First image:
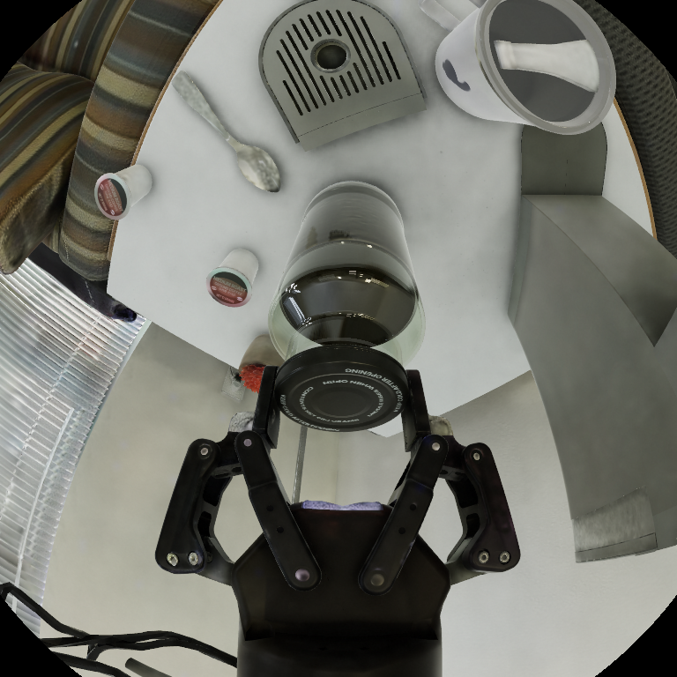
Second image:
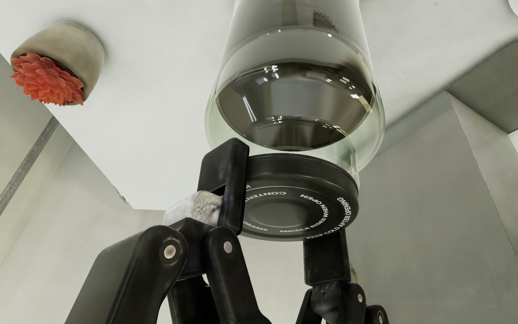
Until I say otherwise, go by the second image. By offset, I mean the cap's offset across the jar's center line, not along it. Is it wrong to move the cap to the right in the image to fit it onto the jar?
No
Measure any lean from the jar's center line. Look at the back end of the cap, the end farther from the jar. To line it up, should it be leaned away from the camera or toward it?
Toward it
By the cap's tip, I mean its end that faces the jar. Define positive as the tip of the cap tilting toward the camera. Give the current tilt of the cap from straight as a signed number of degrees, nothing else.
3
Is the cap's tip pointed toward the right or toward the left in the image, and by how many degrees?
Toward the left, 2°
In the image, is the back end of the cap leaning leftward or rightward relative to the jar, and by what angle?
Rightward, 2°
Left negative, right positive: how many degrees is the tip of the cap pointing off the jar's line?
-2°
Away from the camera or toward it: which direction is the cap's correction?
Toward the camera.
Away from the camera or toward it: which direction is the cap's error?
Away from the camera.
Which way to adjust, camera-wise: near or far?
Near.
